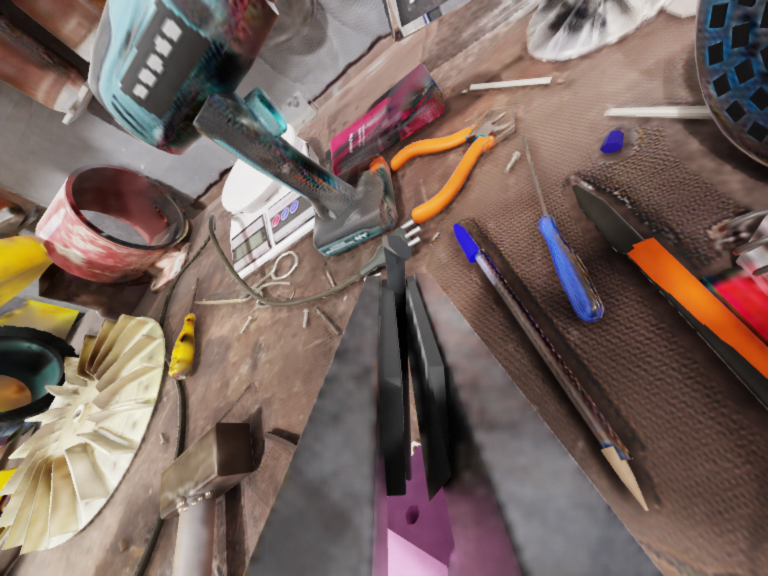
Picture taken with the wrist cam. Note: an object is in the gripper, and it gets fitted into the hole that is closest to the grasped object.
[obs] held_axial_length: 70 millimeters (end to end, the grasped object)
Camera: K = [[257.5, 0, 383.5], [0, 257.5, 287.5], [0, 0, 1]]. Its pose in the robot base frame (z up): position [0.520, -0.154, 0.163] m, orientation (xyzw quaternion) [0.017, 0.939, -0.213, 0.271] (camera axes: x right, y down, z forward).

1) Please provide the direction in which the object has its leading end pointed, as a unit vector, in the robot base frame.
[0.18, 0.78, -0.59]
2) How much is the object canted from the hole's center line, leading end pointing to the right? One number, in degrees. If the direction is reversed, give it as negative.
1
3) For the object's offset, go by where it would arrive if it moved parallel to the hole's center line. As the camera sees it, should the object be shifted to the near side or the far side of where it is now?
the near side
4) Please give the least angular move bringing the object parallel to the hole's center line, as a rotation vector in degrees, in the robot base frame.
[2, 0, 0]
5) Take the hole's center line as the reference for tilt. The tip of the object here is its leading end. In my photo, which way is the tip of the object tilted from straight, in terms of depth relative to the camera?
Away from the camera
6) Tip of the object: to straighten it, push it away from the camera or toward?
Toward
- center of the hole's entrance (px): [412, 514]
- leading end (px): [410, 479]
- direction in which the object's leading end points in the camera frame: [0.08, 0.97, 0.23]
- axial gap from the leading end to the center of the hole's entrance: 10.5 mm
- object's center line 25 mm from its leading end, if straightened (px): [405, 402]
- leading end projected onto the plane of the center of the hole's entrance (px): [411, 508]
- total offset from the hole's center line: 1.6 mm
